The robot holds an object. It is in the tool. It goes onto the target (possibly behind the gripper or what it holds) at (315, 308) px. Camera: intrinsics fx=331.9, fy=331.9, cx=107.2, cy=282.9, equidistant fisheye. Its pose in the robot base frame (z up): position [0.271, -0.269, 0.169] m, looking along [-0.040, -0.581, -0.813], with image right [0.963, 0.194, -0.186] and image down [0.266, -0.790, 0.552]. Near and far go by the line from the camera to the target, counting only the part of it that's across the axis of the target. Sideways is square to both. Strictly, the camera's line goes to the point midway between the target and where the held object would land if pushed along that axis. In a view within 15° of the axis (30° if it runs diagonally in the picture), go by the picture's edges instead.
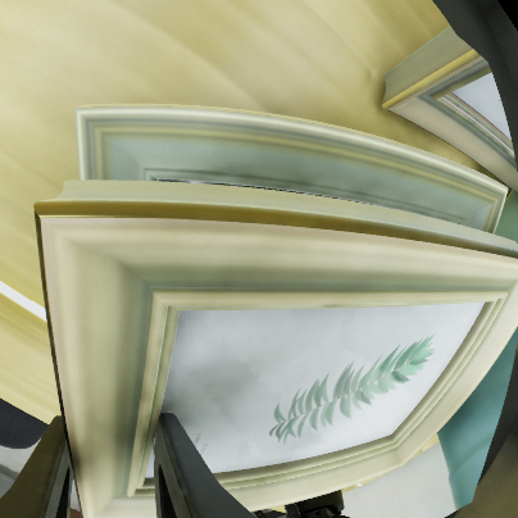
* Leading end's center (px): (330, 385)
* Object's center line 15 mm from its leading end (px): (346, 415)
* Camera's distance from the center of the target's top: 14.7 cm
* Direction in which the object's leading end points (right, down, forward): [0.01, -0.55, 0.84]
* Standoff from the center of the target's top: 29 mm
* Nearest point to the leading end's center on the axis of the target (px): (338, 359)
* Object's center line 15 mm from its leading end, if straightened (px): (340, 416)
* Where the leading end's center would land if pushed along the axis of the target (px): (312, 334)

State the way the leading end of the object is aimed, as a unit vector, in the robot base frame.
[-0.17, -0.05, -0.98]

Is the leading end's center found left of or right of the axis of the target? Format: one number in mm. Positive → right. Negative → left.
-6

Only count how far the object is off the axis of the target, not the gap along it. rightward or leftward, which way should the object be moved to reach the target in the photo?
rightward

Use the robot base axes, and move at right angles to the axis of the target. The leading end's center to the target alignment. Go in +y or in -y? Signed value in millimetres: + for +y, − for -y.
13

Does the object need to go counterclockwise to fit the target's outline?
Yes

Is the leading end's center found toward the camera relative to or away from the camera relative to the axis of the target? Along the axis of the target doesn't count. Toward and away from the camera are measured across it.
Away

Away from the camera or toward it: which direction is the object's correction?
Toward the camera.
